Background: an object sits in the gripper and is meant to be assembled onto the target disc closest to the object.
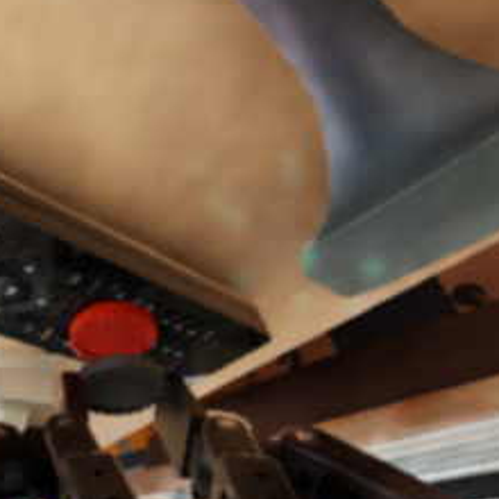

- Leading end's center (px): (118, 379)
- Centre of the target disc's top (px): (113, 340)
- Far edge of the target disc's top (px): (116, 363)
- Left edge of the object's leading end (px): (74, 384)
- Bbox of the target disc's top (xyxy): [70, 313, 157, 363]
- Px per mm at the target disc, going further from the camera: 1.5
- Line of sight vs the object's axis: 56°
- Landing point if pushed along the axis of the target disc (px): (114, 341)
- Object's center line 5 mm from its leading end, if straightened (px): (120, 391)
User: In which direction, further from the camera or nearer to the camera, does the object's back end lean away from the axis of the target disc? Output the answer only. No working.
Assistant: Nearer
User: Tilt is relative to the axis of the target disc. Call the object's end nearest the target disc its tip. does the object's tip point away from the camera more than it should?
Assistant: yes
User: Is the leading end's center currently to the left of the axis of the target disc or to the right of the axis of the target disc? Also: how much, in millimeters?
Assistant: 0 mm
